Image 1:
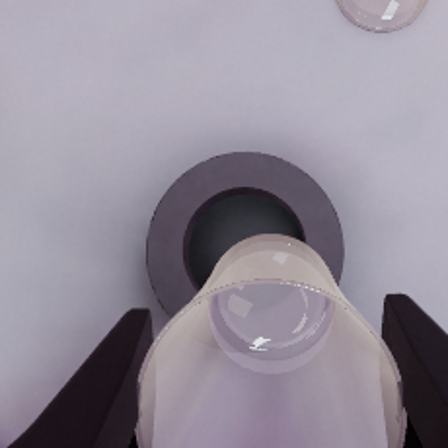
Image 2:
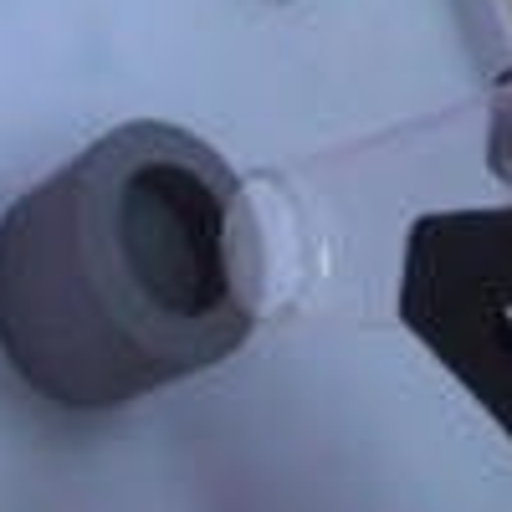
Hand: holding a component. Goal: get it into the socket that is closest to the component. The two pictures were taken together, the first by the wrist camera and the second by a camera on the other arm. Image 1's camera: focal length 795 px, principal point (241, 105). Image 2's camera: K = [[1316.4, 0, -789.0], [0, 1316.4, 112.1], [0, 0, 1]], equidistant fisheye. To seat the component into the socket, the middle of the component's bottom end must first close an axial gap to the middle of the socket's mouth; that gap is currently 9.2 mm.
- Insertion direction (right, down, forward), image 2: [0.01, 0.41, 0.91]
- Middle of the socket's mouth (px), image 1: (244, 248)

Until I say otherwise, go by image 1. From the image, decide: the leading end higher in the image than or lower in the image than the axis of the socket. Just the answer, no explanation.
Lower

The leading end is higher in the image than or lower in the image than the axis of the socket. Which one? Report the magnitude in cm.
Lower, 0.9 cm
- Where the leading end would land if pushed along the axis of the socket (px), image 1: (272, 295)
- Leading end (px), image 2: (261, 247)
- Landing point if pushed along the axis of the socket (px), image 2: (226, 267)
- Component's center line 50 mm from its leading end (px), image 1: (267, 399)
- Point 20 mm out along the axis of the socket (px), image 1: (239, 240)
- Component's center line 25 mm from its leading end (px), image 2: (388, 229)
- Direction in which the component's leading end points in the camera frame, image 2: [-0.13, 0.17, 0.98]
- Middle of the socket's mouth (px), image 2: (177, 238)
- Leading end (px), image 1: (271, 294)

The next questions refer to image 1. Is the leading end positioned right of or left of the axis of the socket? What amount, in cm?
Right, 0.6 cm

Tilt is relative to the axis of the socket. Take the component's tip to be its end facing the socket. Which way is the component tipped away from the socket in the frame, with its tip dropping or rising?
rising

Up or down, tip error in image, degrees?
Up 16°
